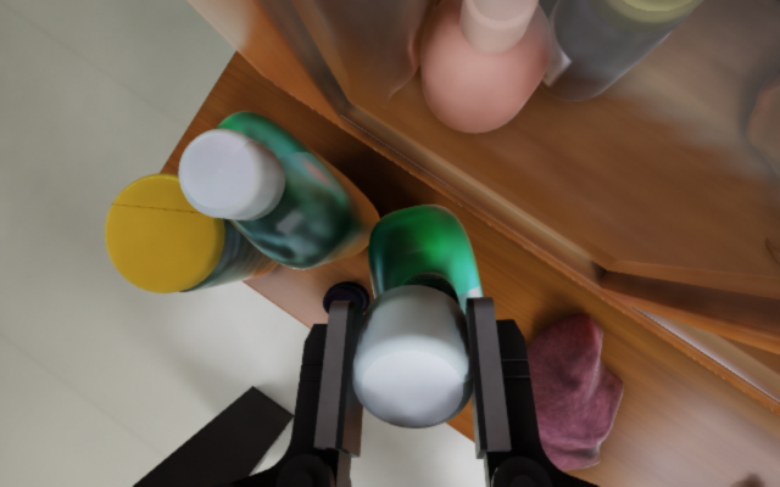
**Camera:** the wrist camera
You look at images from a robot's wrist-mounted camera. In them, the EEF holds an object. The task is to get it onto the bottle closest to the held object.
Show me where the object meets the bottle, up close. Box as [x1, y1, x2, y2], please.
[330, 240, 500, 410]
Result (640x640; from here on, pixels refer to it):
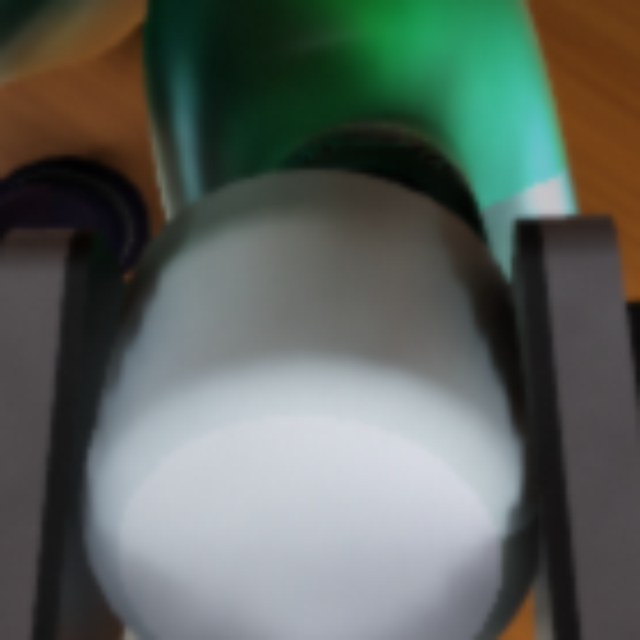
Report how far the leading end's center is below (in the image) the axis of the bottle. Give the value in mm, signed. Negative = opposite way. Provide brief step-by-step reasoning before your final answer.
Leading end at (318, 337), bottle at (367, 271)
Gap along the axis ≈ 17.4 mm
Pushed straight on, it lands at (324, 297)
Its miss has a component of 26.7 px down in the image
Scale that way ≈ 11.26 px/mm
Offset = 26.7 / 11.26 = 2.4 mm
Answer: 2.4
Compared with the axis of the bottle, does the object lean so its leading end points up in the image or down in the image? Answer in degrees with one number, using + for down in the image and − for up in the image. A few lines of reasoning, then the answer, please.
Leading end at (318, 337)
20 mm back along its center line: (310, 521)
If it were straight, that would be at (309, 398)
The difference has a component of 132.2 px down in the image
At about 14.92 px/mm, that's 132.2 / 14.92 = 8.9 mm
Its back end leans asin(8.9 / 20) = 26° that way, so its leading end points up in the image
Answer: -26
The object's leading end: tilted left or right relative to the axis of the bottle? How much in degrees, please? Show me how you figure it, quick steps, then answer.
Leading end at (318, 337)
20 mm back along its center line: (310, 521)
If it were straight, that would be at (309, 398)
The difference has a component of 0.5 px left
At about 15.07 px/mm, that's 0.5 / 15.07 = 0.0 mm
Its back end leans asin(0.0 / 20) = 0° that way
Answer: 0°
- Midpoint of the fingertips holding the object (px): (313, 350)
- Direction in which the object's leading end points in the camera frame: [0.08, -0.45, 0.89]
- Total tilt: 26°
